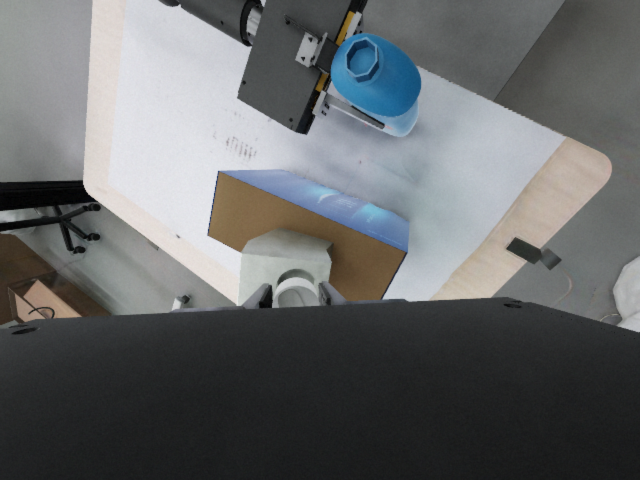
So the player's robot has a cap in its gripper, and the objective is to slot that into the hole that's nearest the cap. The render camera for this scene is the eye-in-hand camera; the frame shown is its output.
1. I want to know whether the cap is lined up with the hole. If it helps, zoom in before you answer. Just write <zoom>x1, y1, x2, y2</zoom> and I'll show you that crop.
<zoom>240, 220, 350, 330</zoom>
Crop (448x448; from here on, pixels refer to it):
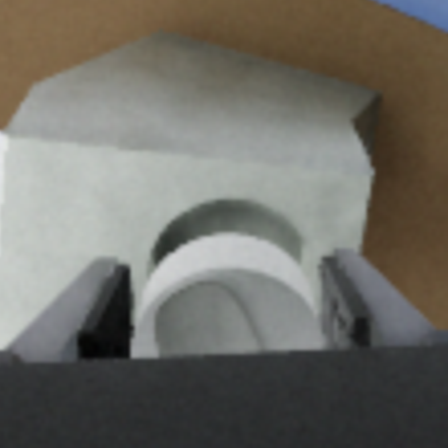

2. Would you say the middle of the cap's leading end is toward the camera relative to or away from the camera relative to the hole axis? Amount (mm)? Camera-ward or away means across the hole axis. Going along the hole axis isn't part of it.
7.2 mm toward
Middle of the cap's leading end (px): x=227, y=314
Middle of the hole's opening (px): x=229, y=274
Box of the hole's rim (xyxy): [146, 198, 310, 347]
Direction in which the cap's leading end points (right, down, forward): [-0.10, -0.23, 0.97]
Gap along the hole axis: 30.1 mm
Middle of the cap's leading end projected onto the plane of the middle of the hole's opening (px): x=225, y=243
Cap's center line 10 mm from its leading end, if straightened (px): x=228, y=344
